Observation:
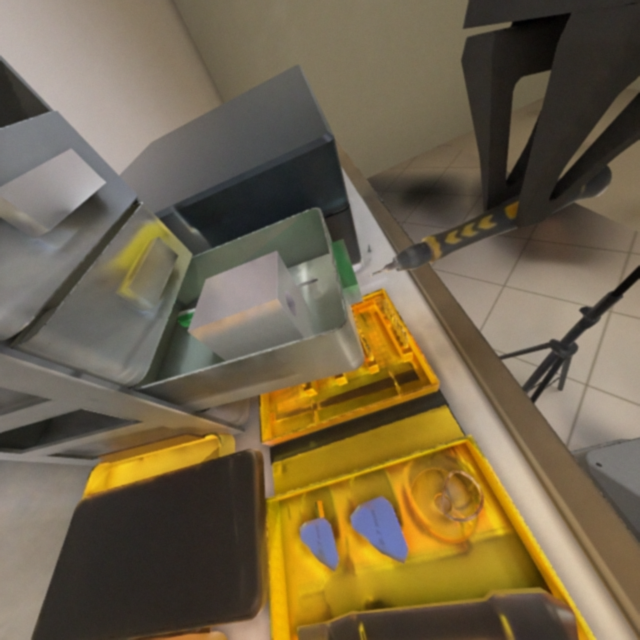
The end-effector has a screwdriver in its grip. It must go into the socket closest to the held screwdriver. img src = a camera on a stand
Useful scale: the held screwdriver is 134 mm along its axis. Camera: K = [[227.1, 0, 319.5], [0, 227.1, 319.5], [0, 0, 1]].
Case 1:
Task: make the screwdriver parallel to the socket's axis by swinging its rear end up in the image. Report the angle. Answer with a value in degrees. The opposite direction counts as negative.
-3

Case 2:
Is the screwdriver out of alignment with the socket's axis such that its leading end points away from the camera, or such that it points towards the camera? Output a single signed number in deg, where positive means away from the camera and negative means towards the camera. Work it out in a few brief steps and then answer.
If it were straight, the screwdriver would be seen about 96° from end-on
It's seen about 103° from end-on
Its rear end leans 103 - 96 = 7° away from the camera, so its leading end points towards the camera
=> -7
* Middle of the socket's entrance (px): (291,303)
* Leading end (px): (369,276)
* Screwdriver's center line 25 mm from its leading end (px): (409,259)
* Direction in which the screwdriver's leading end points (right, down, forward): [-0.92, 0.39, 0.05]
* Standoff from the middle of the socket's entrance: 50.2 mm
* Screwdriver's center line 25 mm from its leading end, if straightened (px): (411,260)
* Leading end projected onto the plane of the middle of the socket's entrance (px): (291,303)
